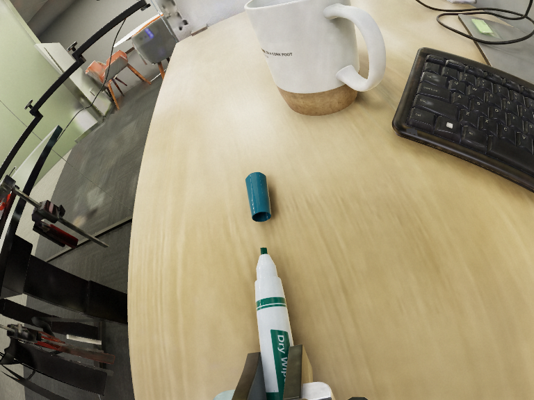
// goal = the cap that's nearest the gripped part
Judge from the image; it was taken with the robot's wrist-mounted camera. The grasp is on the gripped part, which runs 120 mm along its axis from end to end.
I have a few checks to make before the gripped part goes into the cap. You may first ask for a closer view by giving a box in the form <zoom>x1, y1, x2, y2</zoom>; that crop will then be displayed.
<zoom>190, 180, 310, 300</zoom>
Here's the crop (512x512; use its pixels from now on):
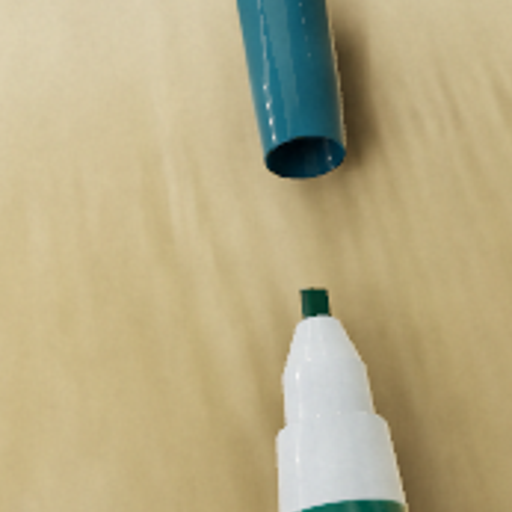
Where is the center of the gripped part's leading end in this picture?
(310, 284)
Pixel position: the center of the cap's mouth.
(305, 158)
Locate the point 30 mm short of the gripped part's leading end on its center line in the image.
(335, 470)
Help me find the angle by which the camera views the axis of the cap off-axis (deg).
58°
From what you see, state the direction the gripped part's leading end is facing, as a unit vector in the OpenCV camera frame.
[-0.12, -0.76, 0.63]
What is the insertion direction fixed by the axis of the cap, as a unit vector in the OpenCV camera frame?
[-0.14, -0.80, 0.58]
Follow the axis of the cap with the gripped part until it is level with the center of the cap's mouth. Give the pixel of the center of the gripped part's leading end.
(290, 147)
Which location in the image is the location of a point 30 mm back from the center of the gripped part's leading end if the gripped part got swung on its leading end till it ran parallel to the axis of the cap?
(339, 474)
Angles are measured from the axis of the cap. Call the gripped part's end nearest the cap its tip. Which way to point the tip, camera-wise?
Toward the camera.
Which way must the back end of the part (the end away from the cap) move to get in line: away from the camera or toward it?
Away from the camera
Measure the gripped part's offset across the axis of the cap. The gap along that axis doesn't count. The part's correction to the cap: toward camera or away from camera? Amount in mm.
Away from camera, 4 mm.
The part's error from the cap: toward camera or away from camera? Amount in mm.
Toward camera, 4 mm.
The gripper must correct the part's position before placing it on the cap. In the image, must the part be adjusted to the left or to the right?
To the right
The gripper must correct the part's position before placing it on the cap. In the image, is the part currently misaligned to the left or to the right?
To the left
